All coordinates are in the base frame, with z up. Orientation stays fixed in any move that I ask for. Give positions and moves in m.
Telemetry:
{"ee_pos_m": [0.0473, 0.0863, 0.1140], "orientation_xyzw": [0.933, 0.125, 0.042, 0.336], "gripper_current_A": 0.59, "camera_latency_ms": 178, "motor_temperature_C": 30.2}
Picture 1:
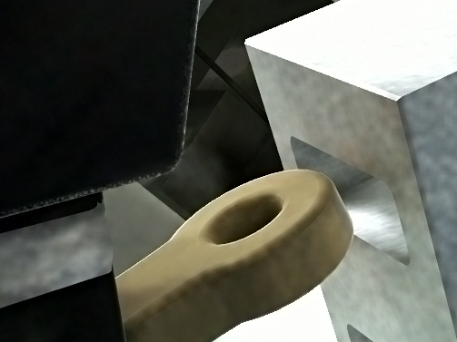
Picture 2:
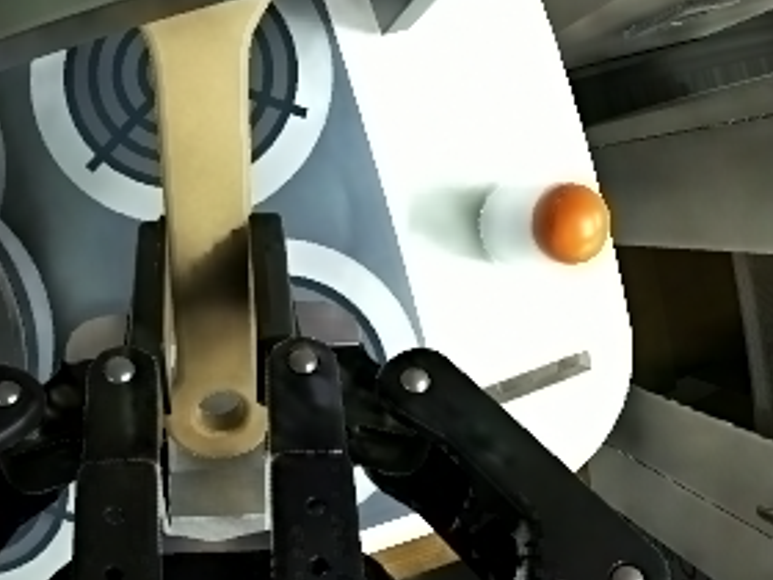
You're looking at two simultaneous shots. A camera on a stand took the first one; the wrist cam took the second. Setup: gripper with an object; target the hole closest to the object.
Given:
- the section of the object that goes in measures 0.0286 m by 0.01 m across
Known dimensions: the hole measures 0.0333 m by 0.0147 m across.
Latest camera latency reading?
178 ms
